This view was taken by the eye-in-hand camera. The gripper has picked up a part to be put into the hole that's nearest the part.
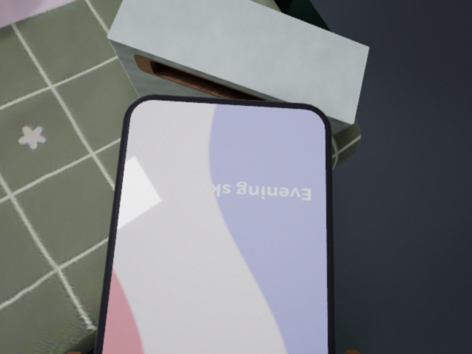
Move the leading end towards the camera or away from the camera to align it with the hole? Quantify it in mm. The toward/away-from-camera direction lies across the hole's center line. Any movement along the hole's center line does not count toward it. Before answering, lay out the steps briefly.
Leading end at (230, 102), hole at (227, 93)
Gap along the axis ≈ 16.1 mm
Pushed straight in, it lands at (242, 63)
Its miss has a component of 32.6 px towards the camera
Scale that way ≈ 1.34 px/mm
Offset = 32.6 / 1.34 = 24.3 mm
Answer: Away, 24.3 mm
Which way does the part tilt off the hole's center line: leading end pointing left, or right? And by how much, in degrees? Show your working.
Leading end at (230, 102)
50 mm back along its center line: (222, 247)
If it were straight, that would be at (186, 241)
The difference has a component of 36.3 px right
At about 3.1 px/mm, that's 36.3 / 3.1 = 11.7 mm
Its tail end leans asin(11.7 / 50) = 14° that way, so its leading end points left
Answer: Left, 14 degrees
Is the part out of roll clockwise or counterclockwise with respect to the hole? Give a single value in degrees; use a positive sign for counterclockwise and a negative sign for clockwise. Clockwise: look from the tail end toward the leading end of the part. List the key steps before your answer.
Across its leading end, its midline runs from (143, 97) to (314, 107)
Matched to the hole, that would run from (140, 92) to (311, 111)
So it's rolled about 6° counterclockwise
Answer: 6
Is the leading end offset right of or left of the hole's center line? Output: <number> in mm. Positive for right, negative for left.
2.3
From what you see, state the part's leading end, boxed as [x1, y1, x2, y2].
[142, 91, 314, 112]
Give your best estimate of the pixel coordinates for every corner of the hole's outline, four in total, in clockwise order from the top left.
(148, 59), (303, 113), (294, 122), (153, 74)
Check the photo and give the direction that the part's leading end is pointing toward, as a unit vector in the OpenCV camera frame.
[0.04, -0.99, 0.15]
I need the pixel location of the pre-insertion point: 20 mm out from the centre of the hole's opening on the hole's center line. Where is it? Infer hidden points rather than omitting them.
(214, 132)
